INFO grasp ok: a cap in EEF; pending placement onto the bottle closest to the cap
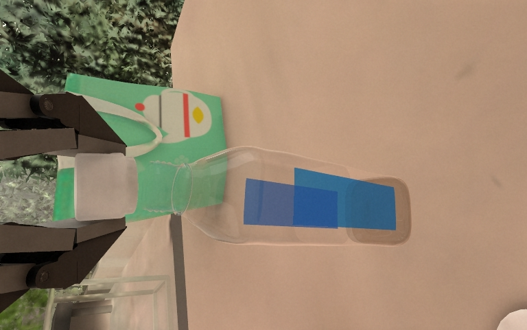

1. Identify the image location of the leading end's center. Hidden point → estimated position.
(132, 184)

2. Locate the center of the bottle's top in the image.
(151, 185)

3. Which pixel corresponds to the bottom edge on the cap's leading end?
(132, 213)

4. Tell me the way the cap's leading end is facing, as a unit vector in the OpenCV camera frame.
[0.82, 0.00, 0.57]

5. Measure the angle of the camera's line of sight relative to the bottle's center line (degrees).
77

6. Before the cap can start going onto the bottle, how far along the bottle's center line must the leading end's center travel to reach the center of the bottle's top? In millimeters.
8.6 mm

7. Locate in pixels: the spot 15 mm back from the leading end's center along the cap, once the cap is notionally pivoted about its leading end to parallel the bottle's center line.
(99, 181)

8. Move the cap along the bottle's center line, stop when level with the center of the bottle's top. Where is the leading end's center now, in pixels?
(149, 186)

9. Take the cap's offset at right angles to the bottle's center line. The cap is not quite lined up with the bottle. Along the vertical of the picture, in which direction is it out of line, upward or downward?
Downward

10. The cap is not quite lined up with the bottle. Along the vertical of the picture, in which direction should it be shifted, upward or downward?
Upward

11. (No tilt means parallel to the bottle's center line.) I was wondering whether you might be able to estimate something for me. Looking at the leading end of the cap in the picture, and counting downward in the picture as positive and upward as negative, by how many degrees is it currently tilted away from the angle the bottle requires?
-9°

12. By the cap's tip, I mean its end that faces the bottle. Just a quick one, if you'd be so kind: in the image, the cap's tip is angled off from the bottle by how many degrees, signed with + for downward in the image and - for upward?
-9°

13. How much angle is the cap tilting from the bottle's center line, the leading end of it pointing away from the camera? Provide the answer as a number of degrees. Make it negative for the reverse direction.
0

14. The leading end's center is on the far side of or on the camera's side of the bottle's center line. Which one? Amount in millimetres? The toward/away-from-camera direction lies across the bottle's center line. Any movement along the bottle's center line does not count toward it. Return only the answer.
2.7 mm to the far side
